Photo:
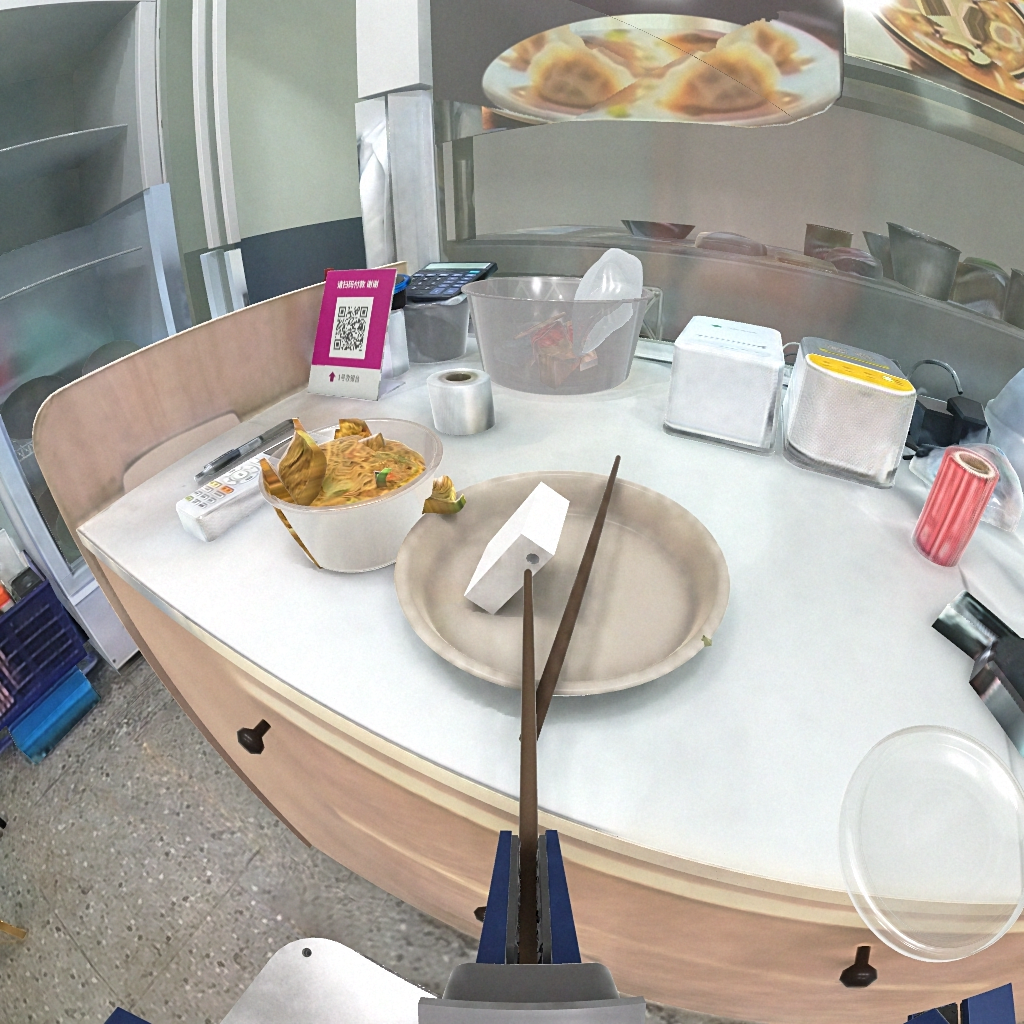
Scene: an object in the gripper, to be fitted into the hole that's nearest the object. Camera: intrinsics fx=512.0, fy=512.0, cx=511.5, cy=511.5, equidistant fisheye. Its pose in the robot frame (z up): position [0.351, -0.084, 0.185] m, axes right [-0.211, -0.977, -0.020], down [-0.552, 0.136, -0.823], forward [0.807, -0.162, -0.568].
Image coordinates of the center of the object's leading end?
[527, 570]
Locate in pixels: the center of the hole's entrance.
[532, 558]
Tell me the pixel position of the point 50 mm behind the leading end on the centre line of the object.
[528, 658]
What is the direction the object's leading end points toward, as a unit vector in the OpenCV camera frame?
[0.02, -0.67, 0.74]
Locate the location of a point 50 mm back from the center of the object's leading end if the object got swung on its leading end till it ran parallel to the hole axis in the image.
[501, 647]
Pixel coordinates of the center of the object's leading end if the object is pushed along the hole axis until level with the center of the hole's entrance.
[533, 554]
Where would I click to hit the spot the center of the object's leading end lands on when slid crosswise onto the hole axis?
[527, 574]
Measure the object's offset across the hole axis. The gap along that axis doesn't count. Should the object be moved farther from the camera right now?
Yes
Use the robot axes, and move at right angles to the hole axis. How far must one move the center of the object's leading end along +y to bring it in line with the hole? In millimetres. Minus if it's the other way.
0.3
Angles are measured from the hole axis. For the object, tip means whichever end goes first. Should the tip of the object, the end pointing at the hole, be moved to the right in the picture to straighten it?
Yes
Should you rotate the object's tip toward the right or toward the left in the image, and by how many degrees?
Toward the right, 14°
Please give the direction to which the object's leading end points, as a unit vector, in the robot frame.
[0.97, -0.23, 0.13]
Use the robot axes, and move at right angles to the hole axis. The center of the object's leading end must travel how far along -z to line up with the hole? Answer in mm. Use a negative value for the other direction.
3.1
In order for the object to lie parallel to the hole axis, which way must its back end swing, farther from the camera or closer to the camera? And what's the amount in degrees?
Closer, 4°
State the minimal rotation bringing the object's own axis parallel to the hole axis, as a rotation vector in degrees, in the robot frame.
[3, 7, -13]
